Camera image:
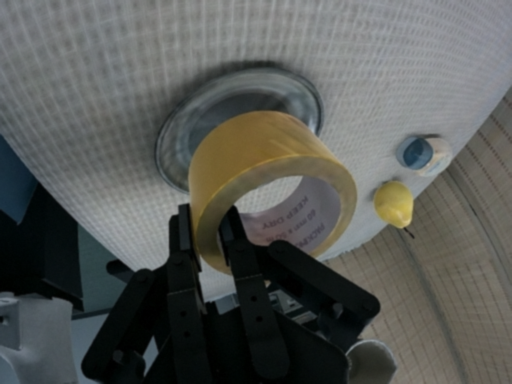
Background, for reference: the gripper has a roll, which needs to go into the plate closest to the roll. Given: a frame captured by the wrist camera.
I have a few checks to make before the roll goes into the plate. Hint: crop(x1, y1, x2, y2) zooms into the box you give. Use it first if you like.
crop(40, 20, 350, 330)
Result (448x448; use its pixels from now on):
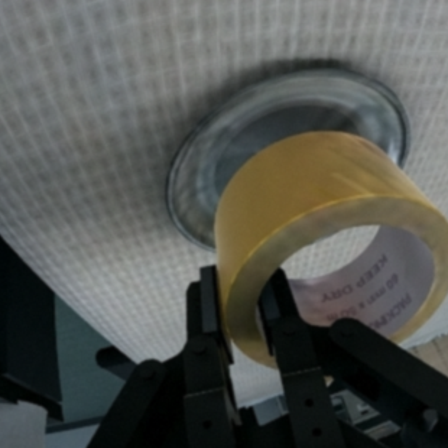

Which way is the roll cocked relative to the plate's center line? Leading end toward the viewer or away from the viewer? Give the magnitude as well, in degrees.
Away, 19°
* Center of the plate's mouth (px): (297, 183)
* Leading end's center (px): (314, 223)
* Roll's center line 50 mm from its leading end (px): (346, 296)
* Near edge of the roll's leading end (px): (276, 141)
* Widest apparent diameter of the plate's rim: 245 px
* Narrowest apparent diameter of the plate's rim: 159 px
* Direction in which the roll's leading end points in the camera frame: [-0.26, -0.62, 0.74]
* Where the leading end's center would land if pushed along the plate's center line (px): (295, 182)
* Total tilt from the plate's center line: 19°
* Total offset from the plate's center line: 1.4 mm
